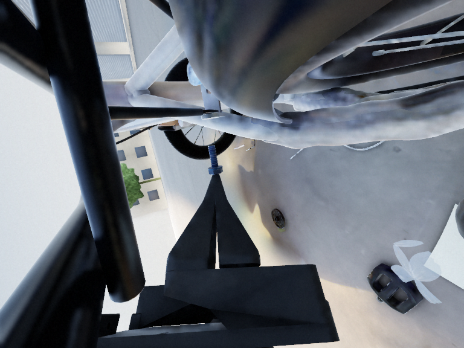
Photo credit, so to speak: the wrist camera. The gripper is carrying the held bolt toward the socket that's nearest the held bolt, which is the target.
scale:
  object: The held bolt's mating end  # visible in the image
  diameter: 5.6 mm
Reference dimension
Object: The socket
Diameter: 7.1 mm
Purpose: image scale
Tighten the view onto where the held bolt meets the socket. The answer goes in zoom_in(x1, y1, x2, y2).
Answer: zoom_in(160, 100, 260, 200)
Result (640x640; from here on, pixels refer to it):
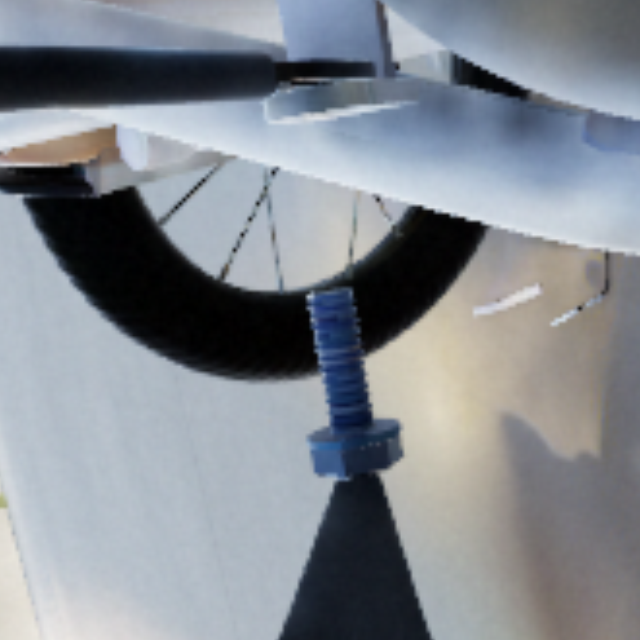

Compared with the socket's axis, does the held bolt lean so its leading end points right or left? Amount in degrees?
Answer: 0°

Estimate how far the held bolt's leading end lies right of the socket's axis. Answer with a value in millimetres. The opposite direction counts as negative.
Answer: -2.3

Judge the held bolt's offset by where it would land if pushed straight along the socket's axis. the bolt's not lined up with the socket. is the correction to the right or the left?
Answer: to the right
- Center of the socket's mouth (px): x=319, y=114
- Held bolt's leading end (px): x=329, y=292
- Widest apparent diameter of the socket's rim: 62 px
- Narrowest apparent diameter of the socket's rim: 4 px
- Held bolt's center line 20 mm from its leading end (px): x=357, y=452
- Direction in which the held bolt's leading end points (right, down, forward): [-0.15, -0.96, -0.24]
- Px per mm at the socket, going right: 8.7
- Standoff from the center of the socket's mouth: 20.3 mm
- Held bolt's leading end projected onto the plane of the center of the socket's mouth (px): x=299, y=118
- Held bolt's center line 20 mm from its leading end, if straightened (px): x=356, y=452
